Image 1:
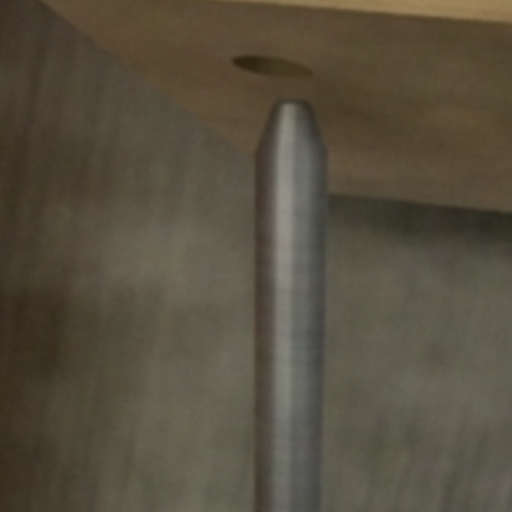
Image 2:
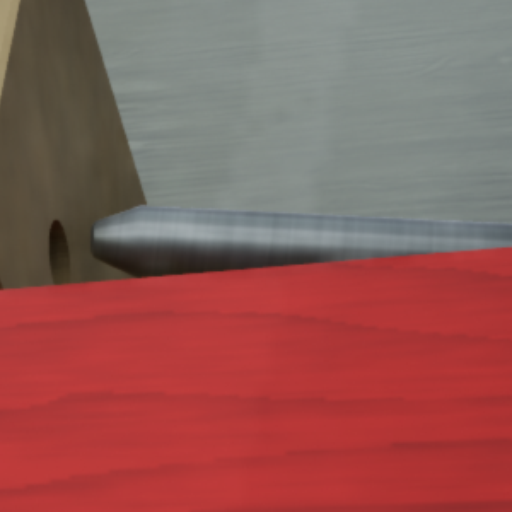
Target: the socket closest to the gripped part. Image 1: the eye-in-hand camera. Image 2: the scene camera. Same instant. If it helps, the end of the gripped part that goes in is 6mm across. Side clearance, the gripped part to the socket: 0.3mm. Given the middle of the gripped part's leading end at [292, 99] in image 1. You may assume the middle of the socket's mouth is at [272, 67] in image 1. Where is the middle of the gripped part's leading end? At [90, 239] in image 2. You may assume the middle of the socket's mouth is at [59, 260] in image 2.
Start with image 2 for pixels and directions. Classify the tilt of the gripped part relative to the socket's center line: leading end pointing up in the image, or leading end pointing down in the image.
Up
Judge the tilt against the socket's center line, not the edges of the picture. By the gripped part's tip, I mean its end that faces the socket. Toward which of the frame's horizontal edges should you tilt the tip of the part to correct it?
Toward the bottom edge
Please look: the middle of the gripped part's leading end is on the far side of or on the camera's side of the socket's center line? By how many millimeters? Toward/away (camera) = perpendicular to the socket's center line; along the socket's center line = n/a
Far side, 1.4 mm
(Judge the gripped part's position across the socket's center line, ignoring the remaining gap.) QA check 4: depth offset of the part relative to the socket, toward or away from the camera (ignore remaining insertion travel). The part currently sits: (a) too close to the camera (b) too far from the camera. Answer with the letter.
b
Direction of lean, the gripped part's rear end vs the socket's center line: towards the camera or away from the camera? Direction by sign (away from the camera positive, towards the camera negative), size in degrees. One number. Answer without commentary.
+13
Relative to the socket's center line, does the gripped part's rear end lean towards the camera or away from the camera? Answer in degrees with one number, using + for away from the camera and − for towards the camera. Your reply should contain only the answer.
+13
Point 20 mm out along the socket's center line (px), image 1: [239, 315]
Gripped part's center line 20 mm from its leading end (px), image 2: [337, 252]
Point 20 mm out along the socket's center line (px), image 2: [303, 237]
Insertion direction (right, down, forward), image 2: [-0.94, 0.13, 0.31]
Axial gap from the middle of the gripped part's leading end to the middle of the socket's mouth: 2.4 mm
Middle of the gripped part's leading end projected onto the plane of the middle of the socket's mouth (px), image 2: [62, 242]
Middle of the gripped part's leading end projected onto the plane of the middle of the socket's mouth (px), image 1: [296, 69]
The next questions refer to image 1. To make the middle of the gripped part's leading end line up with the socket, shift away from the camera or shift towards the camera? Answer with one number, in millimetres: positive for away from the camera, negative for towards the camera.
+0.6
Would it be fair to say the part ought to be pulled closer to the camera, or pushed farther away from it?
pushed
